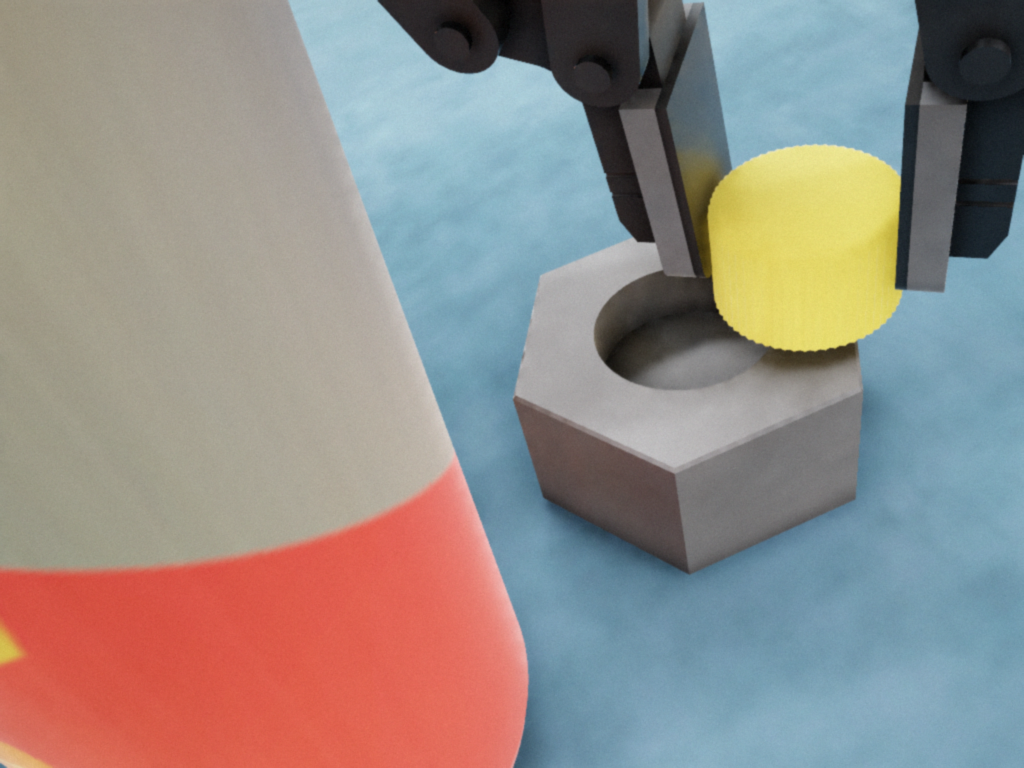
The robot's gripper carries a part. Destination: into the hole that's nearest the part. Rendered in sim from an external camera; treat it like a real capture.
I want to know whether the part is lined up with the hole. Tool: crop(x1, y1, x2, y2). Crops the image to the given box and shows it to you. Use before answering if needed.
crop(424, 120, 1024, 720)
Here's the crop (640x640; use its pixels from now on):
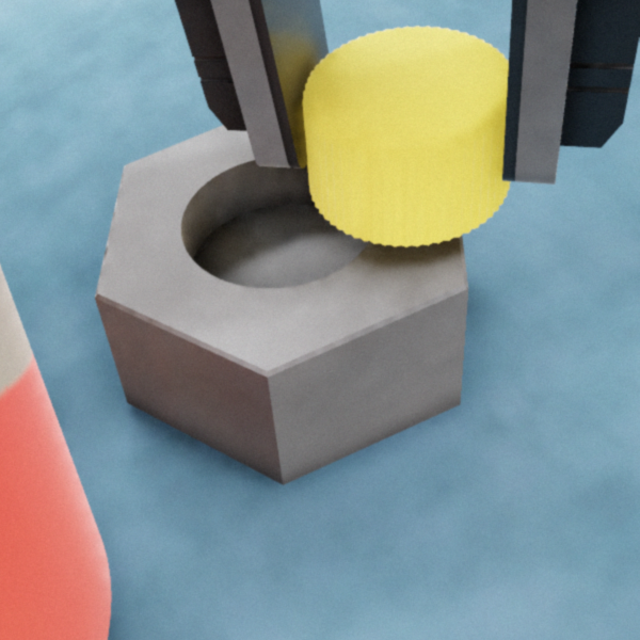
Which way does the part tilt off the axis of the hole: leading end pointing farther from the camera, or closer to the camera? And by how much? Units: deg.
farther, 1°
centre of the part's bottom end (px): (407, 179)
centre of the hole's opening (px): (276, 217)
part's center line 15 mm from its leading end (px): (406, 102)
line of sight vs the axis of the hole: 47°
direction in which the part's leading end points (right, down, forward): [0.22, 0.67, 0.71]
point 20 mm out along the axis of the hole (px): (265, 119)
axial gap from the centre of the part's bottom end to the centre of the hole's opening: 5 mm
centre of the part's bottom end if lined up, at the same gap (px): (273, 192)
